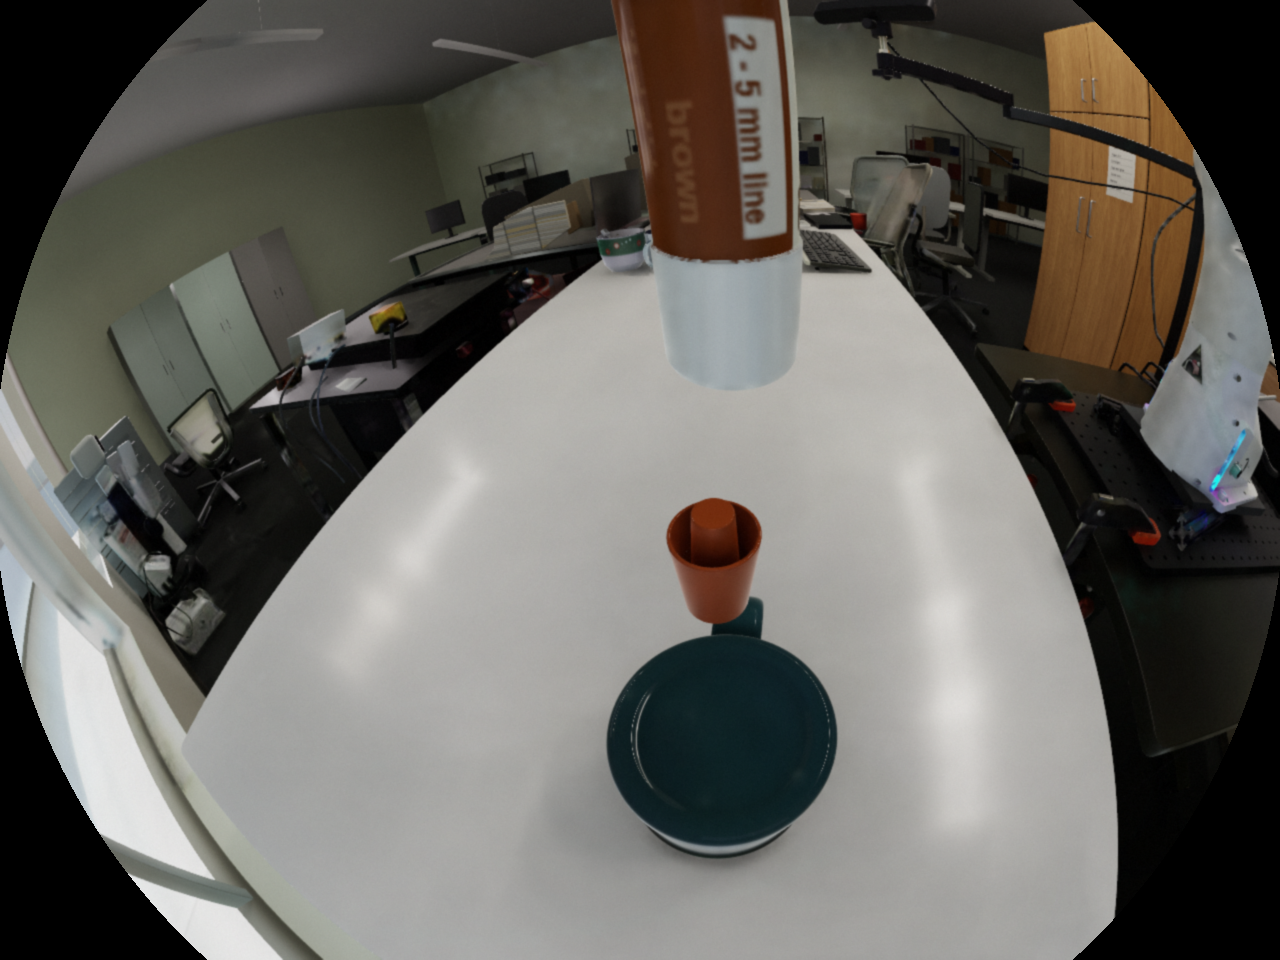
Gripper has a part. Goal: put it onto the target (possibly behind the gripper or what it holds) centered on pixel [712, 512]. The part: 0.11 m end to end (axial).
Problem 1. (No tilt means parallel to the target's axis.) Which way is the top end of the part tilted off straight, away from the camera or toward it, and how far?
Toward the camera, 8 degrees
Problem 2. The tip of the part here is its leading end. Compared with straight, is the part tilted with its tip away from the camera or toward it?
It's tilted with its tip away from the camera.
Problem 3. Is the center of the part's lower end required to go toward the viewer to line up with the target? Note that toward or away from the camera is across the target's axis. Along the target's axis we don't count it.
no
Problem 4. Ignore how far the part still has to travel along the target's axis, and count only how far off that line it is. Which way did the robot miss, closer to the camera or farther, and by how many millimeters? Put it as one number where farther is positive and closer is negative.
-3.2 mm
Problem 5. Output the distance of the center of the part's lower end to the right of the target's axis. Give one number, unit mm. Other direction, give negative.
4.2
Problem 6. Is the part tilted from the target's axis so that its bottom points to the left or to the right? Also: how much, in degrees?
1° left
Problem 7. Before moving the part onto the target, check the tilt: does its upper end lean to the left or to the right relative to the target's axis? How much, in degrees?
1° right
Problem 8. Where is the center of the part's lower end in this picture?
(731, 353)
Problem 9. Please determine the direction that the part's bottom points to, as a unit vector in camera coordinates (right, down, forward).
[0.14, 0.66, 0.74]
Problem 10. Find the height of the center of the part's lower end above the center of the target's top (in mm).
33.3
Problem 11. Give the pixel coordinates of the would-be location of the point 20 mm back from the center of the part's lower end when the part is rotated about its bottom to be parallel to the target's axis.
(719, 206)
